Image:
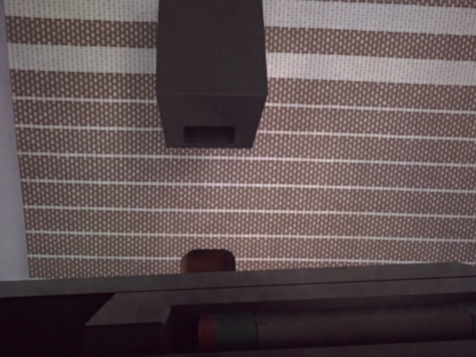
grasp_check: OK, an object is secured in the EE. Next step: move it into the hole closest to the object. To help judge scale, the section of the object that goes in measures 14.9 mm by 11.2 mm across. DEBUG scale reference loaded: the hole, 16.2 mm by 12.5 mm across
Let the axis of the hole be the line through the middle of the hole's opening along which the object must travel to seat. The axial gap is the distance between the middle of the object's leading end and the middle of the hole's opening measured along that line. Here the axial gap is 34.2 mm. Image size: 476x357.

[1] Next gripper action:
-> Roll the object 16° counterclockwise, as seen from its back end. Shift the object 1.0 mm right and 8.3 mm closer to the camera. Then guide it straight in.
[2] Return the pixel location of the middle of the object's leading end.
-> [206, 251]
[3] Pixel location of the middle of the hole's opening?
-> [209, 135]
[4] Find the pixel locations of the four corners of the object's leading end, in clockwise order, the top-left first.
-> [180, 253], [188, 247], [234, 248], [223, 254]
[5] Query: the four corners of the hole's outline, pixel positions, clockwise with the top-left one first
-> [181, 126], [237, 126], [233, 143], [183, 143]
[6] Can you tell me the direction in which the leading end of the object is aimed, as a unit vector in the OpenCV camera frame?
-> [-0.05, -0.94, 0.34]
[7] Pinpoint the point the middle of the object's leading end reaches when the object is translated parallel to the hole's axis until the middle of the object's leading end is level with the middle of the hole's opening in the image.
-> [206, 146]
